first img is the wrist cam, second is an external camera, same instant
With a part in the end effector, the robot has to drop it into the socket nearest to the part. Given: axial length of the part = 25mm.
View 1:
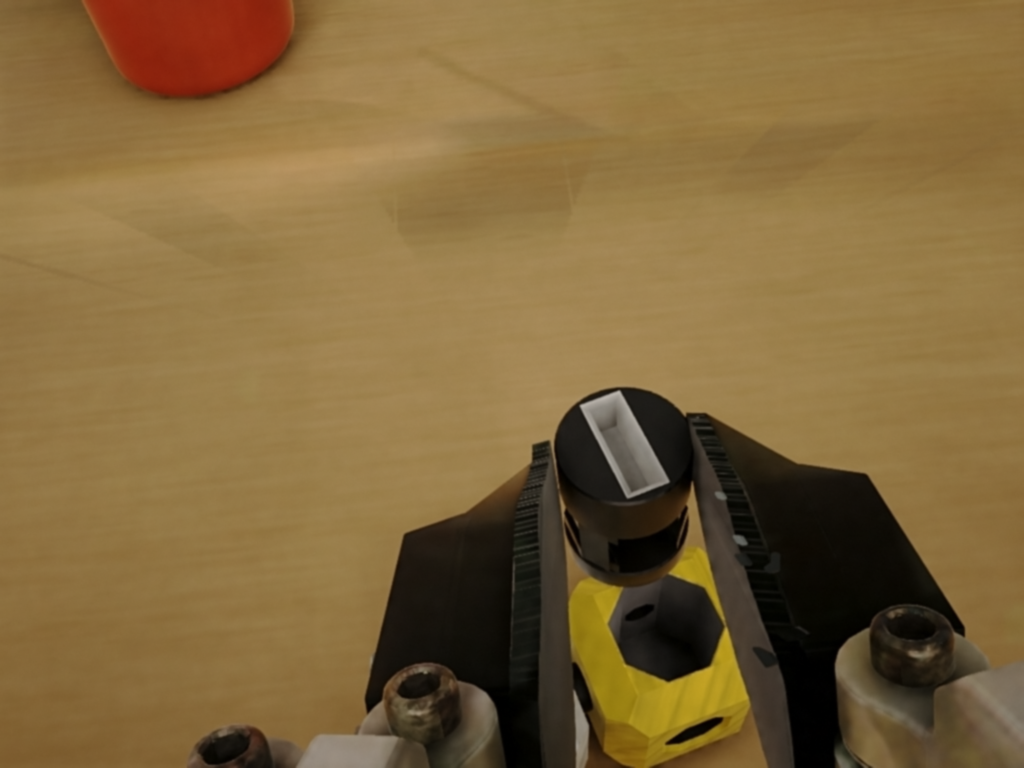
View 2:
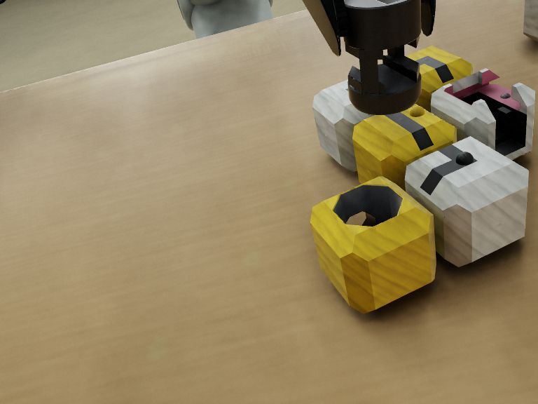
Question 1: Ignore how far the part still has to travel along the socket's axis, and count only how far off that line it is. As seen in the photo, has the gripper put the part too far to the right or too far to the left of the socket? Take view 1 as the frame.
It has put it too far to the left.

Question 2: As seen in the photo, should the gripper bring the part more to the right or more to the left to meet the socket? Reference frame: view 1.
It should bring it more to the right.

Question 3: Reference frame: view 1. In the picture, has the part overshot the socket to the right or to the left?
It has overshot to the left.

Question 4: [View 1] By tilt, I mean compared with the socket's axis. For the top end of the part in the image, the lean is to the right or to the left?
left

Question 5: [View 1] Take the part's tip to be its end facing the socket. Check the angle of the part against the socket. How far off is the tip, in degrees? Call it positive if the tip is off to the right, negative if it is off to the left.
+3°

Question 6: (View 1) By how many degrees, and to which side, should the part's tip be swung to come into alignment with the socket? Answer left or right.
3 degrees, left
